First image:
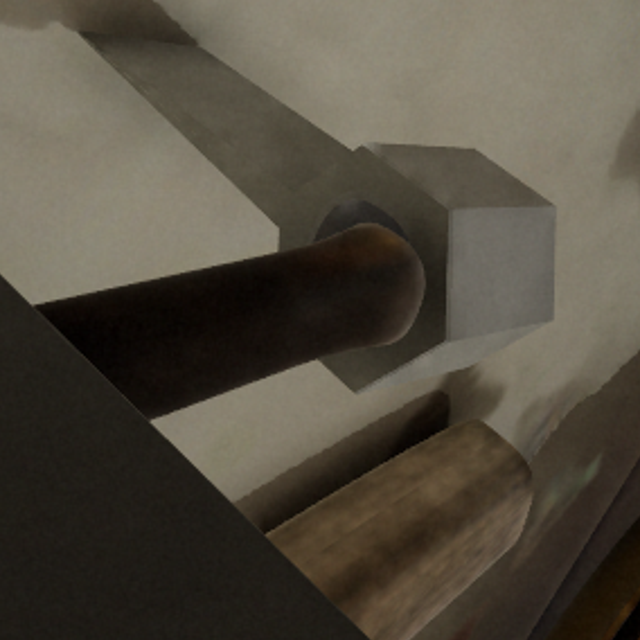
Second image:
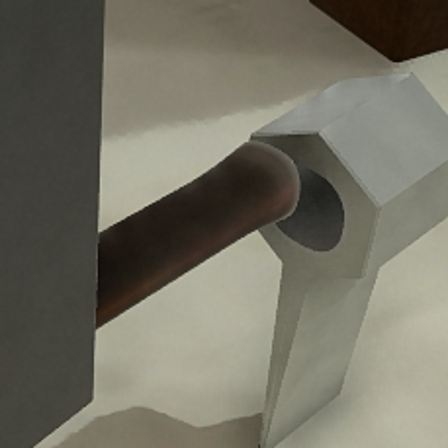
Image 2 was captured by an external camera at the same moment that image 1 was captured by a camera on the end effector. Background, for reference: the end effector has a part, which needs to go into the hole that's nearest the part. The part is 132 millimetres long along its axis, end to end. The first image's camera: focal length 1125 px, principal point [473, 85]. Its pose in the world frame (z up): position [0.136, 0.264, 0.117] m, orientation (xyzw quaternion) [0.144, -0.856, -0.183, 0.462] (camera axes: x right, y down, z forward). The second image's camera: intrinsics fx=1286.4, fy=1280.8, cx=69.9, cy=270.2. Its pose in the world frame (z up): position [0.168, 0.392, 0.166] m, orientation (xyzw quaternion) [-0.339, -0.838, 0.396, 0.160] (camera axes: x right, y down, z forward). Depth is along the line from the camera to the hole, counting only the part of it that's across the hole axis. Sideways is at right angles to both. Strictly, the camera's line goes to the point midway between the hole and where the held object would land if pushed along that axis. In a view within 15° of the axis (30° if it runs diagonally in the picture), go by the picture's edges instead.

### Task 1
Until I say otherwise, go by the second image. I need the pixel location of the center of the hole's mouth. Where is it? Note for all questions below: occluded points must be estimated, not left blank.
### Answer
[304, 207]
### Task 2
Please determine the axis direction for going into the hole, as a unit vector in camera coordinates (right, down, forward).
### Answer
[0.72, -0.44, 0.54]
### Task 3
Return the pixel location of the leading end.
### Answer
[270, 177]
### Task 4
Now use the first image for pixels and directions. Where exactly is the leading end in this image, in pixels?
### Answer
[381, 281]
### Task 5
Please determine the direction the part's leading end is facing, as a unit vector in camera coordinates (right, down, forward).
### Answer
[0.48, -0.01, 0.88]
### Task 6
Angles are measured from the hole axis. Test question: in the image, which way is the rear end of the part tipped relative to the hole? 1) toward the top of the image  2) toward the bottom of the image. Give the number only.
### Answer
2
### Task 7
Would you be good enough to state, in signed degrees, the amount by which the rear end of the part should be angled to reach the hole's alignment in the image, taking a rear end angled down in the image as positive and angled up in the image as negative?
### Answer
-5.6°
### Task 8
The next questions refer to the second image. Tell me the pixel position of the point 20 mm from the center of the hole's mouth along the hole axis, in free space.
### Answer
[212, 268]
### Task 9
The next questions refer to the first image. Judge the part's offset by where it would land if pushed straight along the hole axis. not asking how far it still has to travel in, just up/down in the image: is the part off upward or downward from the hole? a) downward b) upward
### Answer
a
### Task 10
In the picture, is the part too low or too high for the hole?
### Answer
It's too low in the picture.
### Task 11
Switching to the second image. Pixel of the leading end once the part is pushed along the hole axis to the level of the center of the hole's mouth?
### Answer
[294, 162]
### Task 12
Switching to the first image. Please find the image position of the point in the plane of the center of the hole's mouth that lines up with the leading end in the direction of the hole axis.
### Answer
[412, 277]
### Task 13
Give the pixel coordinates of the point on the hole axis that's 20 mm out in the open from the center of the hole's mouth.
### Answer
[221, 280]
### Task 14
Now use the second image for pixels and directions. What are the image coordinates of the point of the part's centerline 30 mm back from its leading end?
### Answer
[131, 259]
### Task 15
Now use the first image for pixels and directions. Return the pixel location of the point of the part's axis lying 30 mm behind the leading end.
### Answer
[159, 346]
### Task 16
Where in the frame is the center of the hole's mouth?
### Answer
[358, 267]
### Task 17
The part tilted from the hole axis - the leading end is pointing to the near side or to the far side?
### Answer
far side
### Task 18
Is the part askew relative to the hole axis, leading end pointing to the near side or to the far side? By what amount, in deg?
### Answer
far side, 2.5°
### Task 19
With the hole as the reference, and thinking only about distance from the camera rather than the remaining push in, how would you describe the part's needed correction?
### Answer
Further from the camera
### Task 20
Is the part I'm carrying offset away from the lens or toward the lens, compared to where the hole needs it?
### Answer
It's offset toward the lens.
